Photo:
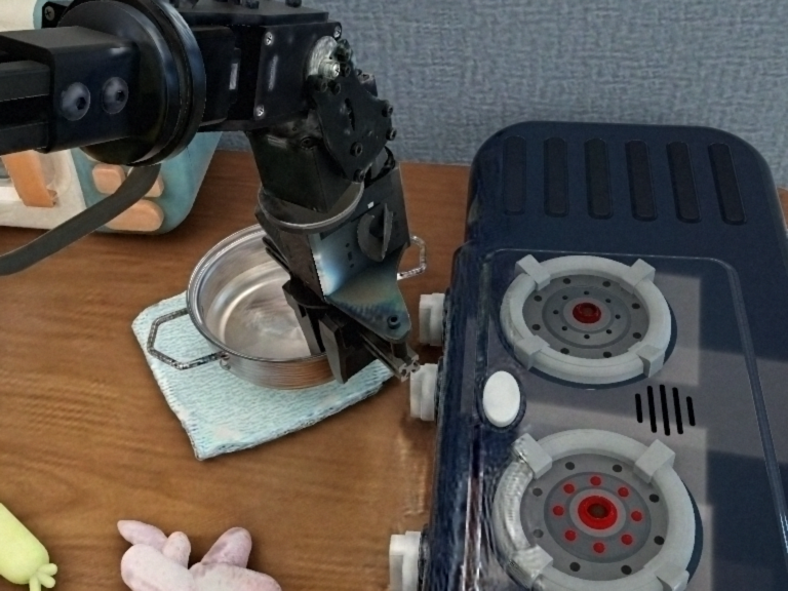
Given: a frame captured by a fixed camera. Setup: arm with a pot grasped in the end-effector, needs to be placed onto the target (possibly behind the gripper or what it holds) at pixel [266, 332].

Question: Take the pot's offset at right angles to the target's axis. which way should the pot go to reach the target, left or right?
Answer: left
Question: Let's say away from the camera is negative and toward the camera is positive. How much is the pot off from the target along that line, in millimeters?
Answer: +16 mm
